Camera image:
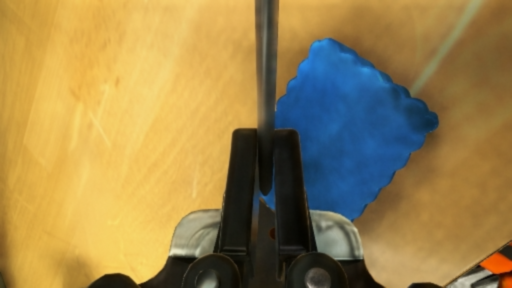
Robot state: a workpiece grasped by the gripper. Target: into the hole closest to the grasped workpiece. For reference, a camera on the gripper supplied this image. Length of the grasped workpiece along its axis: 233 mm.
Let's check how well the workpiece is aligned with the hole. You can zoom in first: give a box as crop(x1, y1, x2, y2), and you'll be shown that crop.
crop(140, 88, 340, 288)
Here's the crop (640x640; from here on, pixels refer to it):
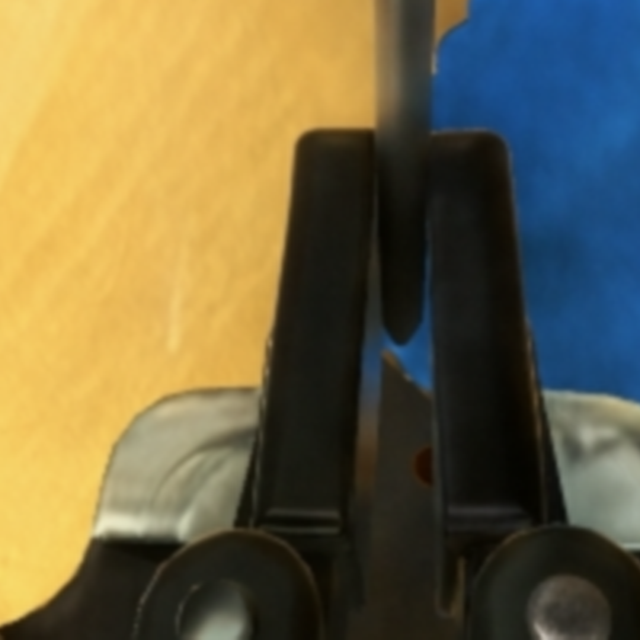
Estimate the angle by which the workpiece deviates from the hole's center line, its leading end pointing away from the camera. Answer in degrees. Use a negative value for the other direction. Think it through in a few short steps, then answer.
Leading end at (401, 340)
30 mm back along its center line: (396, 131)
If it were straight, that would be at (404, 99)
The difference has a component of 29.2 px towards the camera
At about 6.79 px/mm, that's 29.2 / 6.79 = 4.3 mm
Its rear end leans asin(4.3 / 30) = 8° that way, so its leading end points away from the camera
Final answer: 8
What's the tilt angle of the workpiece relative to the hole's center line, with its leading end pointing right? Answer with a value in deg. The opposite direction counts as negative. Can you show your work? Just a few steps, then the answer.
Leading end at (401, 340)
30 mm back along its center line: (396, 131)
If it were straight, that would be at (404, 99)
The difference has a component of 6.3 px left
At about 12.01 px/mm, that's 6.3 / 12.01 = 0.5 mm
Its rear end leans asin(0.5 / 30) = 1° that way, so its leading end points right
Final answer: 1
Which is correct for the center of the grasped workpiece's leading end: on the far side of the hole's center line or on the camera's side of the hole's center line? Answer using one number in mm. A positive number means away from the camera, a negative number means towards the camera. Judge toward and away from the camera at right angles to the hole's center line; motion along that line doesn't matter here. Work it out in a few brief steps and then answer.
Leading end at (401, 340), hole at (438, 465)
Gap along the axis ≈ 27.4 mm
Pushed straight in, it lands at (399, 493)
Its miss has a component of 30.4 px towards the camera
Scale that way ≈ 6.98 px/mm
Offset = 30.4 / 6.98 = 4.4 mm
Final answer: -4.4
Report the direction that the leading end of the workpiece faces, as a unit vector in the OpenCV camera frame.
[0.04, 0.69, 0.72]
